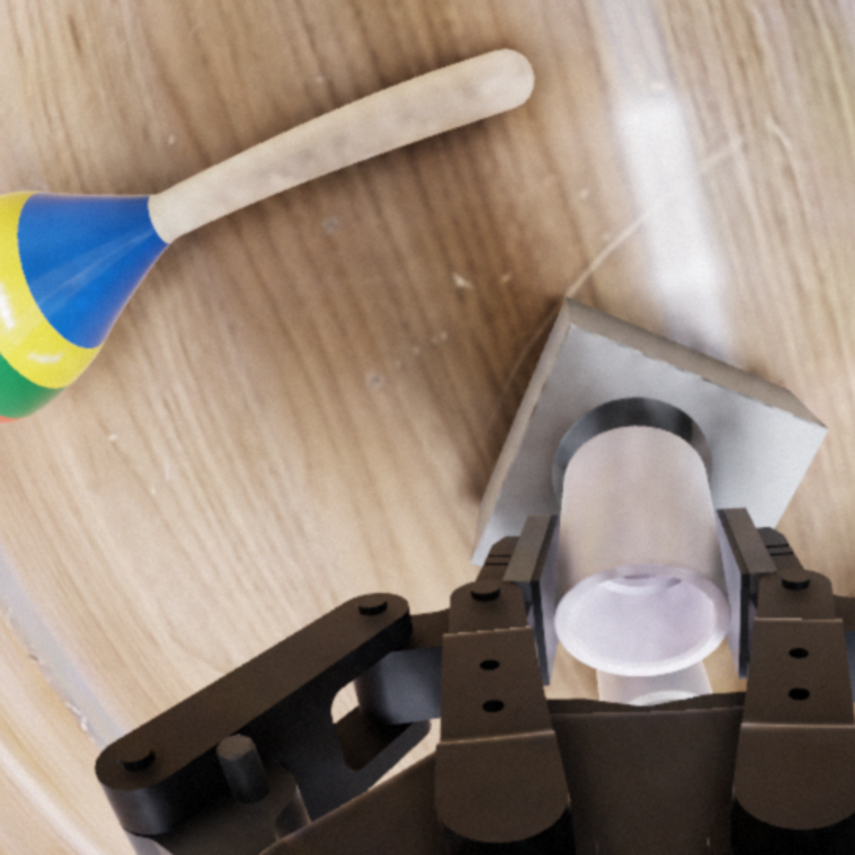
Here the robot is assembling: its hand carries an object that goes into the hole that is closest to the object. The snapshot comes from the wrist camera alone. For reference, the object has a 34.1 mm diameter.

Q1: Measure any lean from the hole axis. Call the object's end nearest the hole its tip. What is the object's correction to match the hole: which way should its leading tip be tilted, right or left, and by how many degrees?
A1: Left, 8 degrees

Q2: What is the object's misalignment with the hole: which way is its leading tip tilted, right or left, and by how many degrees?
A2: Right, 8 degrees

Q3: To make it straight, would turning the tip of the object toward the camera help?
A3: No

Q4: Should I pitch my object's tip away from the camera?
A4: Yes.
